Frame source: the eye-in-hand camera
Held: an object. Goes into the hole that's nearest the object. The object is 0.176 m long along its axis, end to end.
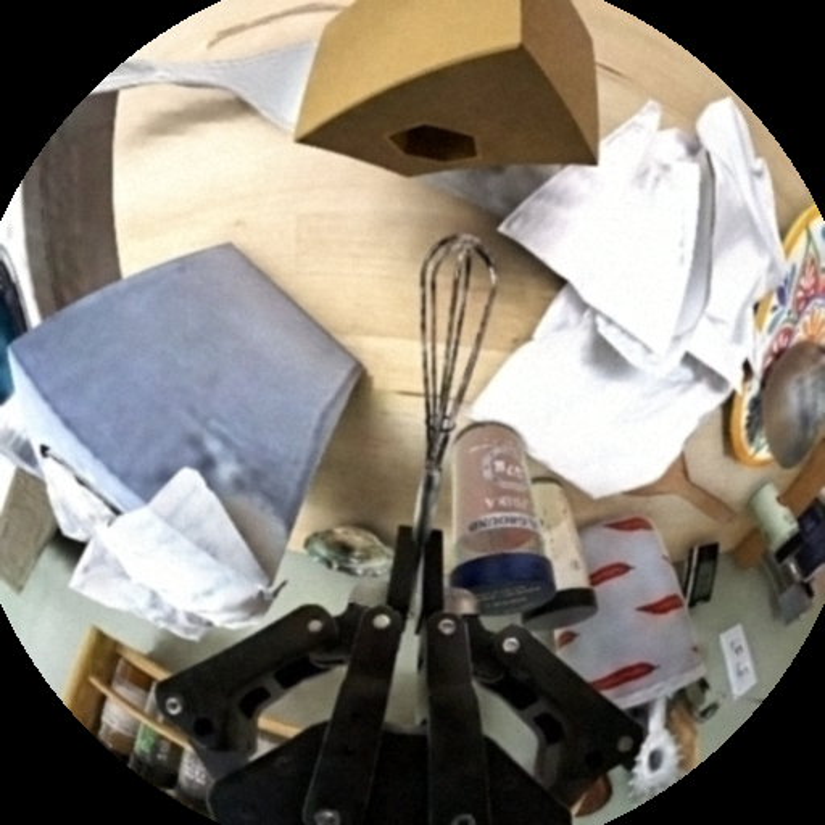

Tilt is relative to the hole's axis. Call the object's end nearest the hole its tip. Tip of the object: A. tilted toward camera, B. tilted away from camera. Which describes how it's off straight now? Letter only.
A

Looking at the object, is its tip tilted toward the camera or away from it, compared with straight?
toward

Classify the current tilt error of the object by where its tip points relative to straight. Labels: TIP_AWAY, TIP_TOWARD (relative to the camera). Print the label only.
TIP_TOWARD

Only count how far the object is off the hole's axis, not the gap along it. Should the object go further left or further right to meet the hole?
left

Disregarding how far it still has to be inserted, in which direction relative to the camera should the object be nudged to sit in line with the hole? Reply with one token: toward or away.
away

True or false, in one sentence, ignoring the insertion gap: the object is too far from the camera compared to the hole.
False, it is not too far from the camera.

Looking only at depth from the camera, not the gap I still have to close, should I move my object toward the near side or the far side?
Toward the far side.
